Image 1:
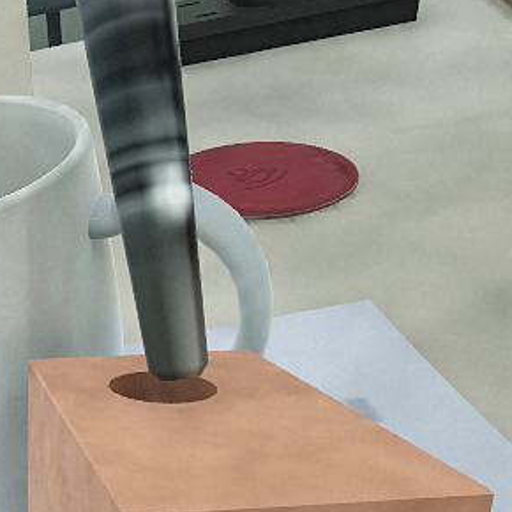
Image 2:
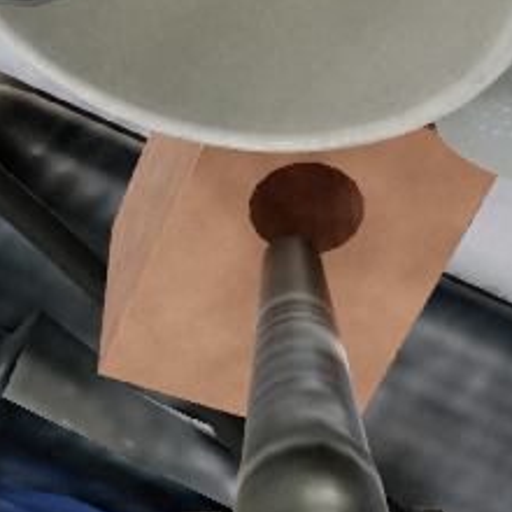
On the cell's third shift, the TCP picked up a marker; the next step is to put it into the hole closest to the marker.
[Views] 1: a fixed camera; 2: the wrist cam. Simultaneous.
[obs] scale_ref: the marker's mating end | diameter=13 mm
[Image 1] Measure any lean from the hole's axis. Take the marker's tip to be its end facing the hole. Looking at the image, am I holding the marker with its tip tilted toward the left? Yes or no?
No

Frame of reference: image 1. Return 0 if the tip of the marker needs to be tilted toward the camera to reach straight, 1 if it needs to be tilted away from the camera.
1

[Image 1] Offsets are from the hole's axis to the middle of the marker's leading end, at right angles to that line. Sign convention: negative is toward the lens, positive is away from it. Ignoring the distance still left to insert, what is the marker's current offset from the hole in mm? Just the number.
-7

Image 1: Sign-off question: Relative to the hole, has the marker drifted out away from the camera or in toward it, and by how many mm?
In toward the camera, 7 mm

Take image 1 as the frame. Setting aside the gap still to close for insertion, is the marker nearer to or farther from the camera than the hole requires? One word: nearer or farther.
nearer

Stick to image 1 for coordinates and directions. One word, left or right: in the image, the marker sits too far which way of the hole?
right
